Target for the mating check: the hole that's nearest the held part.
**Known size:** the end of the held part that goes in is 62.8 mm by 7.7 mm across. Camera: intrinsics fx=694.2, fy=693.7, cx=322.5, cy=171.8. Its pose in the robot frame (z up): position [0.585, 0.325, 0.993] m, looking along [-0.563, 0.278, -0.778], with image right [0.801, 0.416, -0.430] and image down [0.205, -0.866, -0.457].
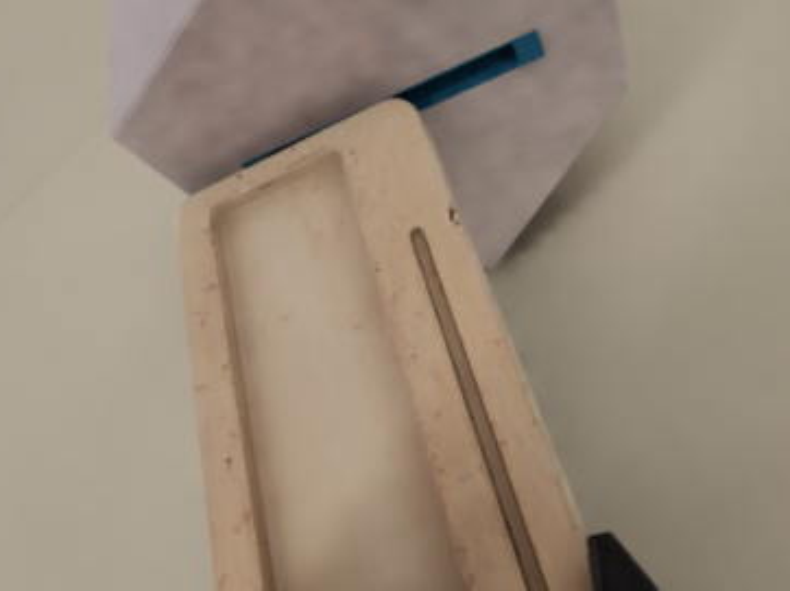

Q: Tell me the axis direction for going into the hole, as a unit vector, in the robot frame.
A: [-0.63, 0.77, 0.00]

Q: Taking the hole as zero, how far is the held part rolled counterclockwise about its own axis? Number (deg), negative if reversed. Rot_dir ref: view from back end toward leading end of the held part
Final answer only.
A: 1

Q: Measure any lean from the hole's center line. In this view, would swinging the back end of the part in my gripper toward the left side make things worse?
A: No

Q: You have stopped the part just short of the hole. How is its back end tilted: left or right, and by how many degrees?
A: Right, 2°

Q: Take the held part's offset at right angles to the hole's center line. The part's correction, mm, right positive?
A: 24 mm

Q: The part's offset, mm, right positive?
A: -24 mm

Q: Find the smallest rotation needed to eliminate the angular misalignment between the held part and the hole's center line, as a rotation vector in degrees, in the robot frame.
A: [-1, -1, -1]

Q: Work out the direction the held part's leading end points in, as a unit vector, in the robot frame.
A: [-0.65, 0.76, 0.02]

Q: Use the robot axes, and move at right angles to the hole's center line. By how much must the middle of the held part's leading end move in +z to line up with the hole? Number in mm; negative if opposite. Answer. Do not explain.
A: -5
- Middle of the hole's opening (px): [387, 112]
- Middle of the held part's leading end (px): [291, 156]
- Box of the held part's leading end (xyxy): [180, 93, 408, 212]
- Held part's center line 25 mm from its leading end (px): [313, 248]
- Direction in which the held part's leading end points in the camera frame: [-0.21, -0.80, 0.56]
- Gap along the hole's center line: 4 mm
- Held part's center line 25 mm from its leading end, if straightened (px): [310, 248]
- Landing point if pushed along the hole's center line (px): [288, 141]
